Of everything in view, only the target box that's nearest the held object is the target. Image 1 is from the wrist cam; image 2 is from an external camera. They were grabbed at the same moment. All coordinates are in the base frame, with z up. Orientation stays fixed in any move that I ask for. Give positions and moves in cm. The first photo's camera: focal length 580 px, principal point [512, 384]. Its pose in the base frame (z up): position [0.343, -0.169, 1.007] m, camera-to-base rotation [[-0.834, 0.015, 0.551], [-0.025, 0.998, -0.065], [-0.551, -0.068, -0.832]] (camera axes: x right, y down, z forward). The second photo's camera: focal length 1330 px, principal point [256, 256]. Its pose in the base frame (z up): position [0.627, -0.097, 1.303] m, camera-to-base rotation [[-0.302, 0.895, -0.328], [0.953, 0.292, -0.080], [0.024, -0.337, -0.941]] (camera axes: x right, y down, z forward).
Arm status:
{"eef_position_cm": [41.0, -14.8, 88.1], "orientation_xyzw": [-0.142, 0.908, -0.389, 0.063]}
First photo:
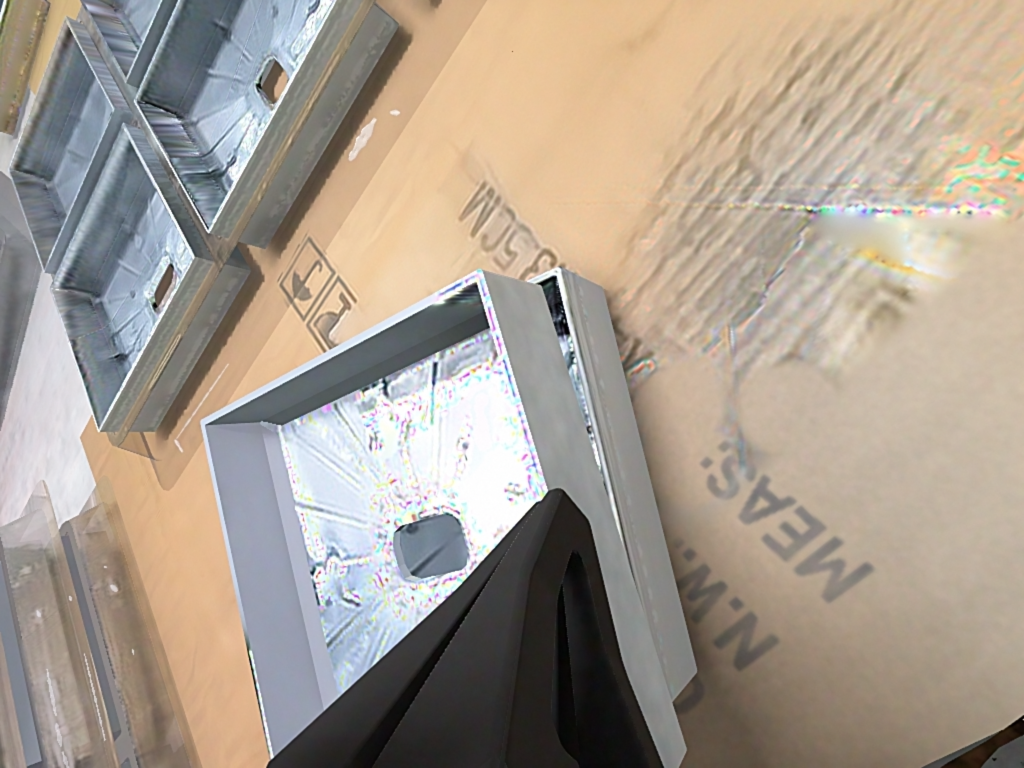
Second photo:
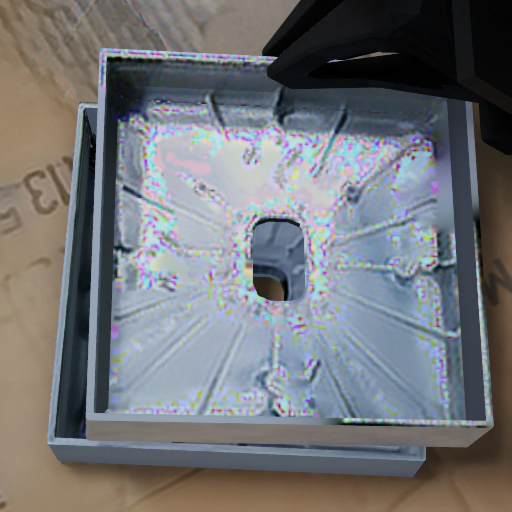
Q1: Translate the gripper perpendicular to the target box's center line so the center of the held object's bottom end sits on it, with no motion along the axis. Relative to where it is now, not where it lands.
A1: [0.5, -1.1, 0.0]

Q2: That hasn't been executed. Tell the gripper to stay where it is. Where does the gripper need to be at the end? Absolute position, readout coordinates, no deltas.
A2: [41.0, -14.8, 88.1]
